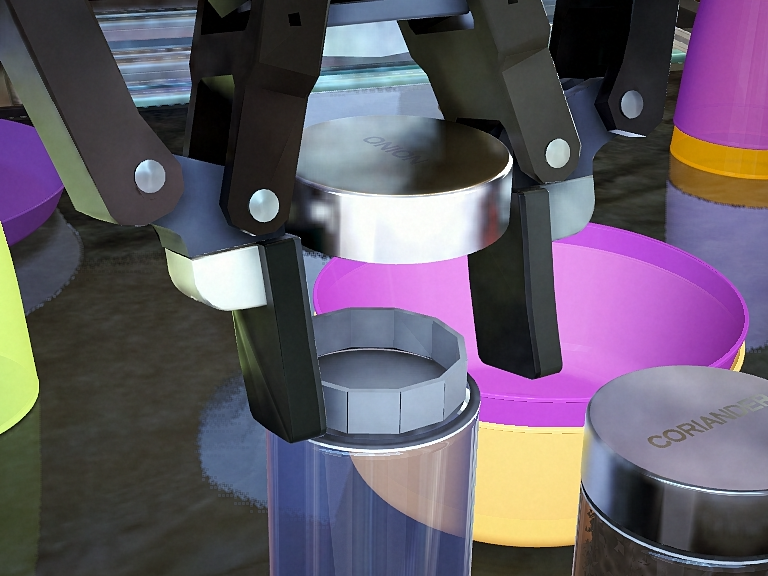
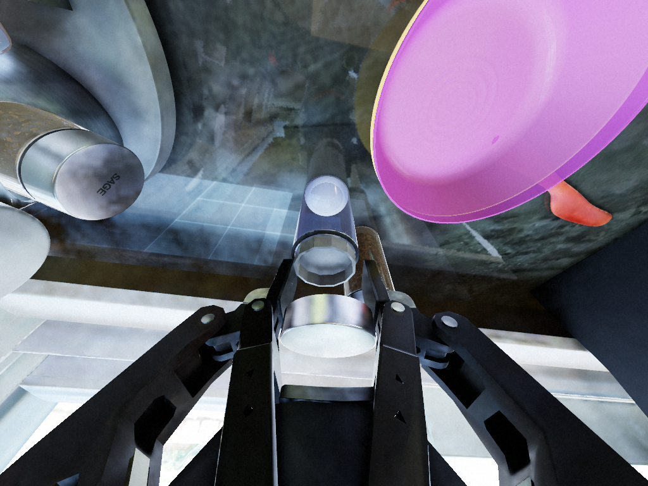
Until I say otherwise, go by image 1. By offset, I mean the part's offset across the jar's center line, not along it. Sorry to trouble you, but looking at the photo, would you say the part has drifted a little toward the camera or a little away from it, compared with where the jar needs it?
toward
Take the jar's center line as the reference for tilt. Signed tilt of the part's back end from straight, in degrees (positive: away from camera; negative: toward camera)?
-2°
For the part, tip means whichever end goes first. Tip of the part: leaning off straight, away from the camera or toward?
Away
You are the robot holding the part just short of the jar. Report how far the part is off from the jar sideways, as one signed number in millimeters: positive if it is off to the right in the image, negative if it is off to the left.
+3.3 mm
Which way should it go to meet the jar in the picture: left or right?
Left
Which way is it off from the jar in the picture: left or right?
Right
